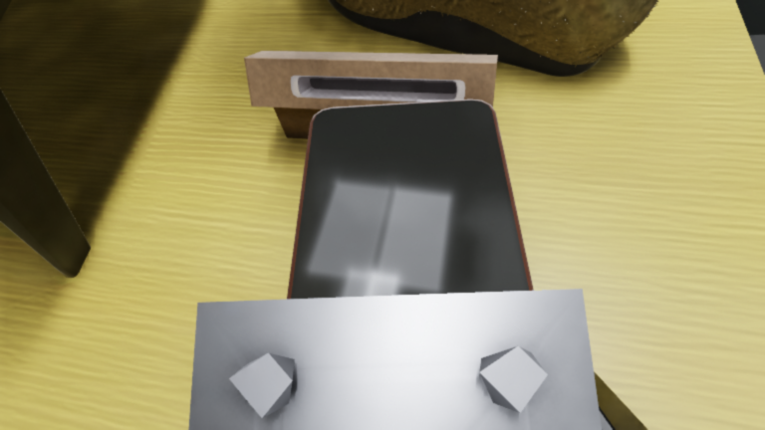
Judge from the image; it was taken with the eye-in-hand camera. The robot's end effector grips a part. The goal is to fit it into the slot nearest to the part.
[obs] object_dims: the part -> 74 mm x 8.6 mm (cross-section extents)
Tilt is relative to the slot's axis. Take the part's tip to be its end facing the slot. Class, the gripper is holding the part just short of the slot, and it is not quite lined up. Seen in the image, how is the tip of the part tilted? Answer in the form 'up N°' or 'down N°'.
up 25°

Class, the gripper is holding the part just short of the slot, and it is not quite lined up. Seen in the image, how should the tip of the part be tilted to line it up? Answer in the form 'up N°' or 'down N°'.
down 25°

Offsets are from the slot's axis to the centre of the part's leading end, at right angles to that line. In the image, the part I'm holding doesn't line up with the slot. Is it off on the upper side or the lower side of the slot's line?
lower

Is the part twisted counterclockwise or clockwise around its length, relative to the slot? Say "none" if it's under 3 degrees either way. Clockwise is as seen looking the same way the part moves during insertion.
none

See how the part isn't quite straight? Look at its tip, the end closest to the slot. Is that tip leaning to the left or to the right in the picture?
Left

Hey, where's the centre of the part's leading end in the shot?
[401, 109]

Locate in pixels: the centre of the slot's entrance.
[374, 89]

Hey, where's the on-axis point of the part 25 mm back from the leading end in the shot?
[403, 153]

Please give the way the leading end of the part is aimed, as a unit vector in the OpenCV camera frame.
[0.00, -0.80, 0.59]

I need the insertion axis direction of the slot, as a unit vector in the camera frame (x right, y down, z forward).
[0.22, -0.47, 0.86]

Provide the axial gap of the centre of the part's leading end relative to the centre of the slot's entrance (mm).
23.8

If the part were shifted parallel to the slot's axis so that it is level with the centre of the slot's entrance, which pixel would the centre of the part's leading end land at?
[411, 94]

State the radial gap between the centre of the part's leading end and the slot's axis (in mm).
17.2
